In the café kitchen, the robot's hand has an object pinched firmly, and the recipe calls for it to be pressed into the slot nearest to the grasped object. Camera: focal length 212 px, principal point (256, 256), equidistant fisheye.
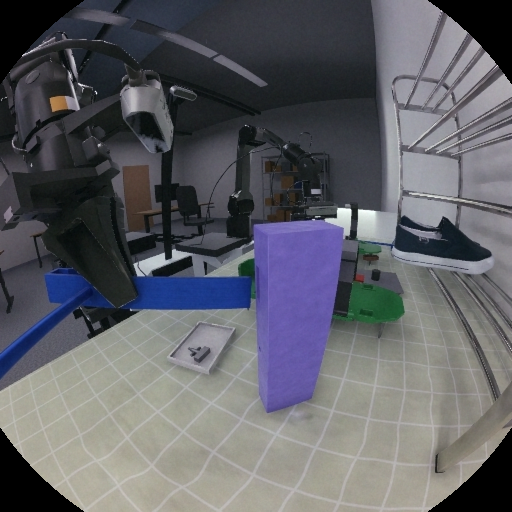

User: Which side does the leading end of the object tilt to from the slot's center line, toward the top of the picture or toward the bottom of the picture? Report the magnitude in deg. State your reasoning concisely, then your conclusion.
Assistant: Leading end at (250, 292)
50 mm back along its center line: (182, 293)
If it were straight, that would be at (182, 302)
The difference has a component of 9.1 px toward the top of the picture
At about 1.41 px/mm, that's 9.1 / 1.41 = 6.5 mm
Its back end leans asin(6.5 / 50) = 7° that way, so its leading end points toward the bottom of the picture
Final answer: down, 7°
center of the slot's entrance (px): (258, 284)
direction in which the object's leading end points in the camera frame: [0.97, 0.01, 0.26]
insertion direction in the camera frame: [0.96, -0.12, 0.26]
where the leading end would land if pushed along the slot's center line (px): (253, 291)
